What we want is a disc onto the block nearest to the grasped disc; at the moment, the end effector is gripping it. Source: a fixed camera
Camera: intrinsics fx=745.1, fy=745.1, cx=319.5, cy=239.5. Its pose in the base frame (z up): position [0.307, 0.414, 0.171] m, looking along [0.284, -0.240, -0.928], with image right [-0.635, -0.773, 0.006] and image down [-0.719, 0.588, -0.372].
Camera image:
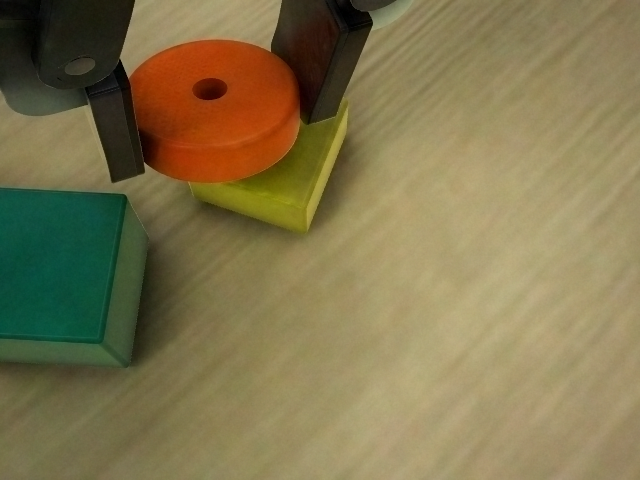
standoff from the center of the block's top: 12.4 mm
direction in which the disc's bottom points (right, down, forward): [-0.01, 0.65, 0.76]
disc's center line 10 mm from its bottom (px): (210, 89)
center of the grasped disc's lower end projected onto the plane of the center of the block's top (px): (222, 153)
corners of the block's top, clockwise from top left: (232, 61), (350, 97), (305, 209), (180, 168)
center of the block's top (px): (267, 132)
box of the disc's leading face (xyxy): [129, 74, 299, 186]
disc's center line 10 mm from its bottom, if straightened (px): (209, 101)
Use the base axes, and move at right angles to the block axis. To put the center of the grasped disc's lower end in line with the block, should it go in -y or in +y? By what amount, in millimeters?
11.7 mm -y
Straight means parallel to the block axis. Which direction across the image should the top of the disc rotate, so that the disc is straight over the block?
Left
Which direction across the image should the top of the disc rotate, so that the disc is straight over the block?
Left
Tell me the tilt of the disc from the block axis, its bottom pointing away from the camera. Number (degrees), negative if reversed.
-19
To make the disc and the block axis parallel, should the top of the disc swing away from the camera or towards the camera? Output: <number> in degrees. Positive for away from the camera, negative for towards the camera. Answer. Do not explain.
-19
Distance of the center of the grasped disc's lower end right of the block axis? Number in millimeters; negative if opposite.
-11.4
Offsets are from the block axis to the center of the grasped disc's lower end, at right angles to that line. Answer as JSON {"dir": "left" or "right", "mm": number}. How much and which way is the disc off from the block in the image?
{"dir": "left", "mm": 11.4}
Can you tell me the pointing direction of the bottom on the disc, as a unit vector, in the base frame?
[-0.25, 0.21, -0.95]
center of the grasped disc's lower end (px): (215, 126)
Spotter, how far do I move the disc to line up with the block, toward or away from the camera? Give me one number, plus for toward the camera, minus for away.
-3.6 mm
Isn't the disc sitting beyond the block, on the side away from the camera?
No
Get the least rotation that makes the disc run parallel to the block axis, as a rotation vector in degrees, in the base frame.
[-12, -15, 0]
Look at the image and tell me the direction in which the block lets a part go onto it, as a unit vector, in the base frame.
[0.00, 0.00, -1.00]
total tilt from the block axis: 19°
